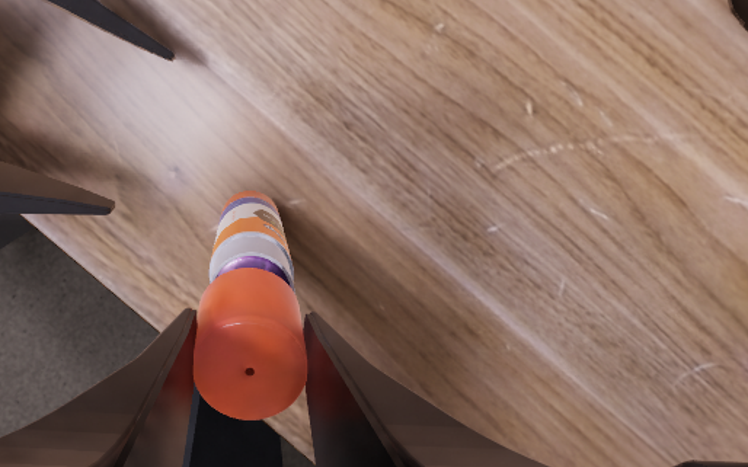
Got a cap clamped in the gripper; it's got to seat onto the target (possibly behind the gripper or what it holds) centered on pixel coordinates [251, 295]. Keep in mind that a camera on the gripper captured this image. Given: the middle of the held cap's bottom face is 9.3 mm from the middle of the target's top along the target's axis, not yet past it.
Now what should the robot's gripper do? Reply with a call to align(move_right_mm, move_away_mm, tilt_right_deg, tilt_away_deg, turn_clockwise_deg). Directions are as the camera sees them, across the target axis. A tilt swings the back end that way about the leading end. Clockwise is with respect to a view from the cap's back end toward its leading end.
align(0.8, -1.8, 0, -8, 0)
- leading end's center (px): (248, 314)
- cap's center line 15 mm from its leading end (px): (249, 346)
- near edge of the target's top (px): (251, 252)
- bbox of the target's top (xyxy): [208, 252, 295, 337]
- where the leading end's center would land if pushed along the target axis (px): (248, 301)
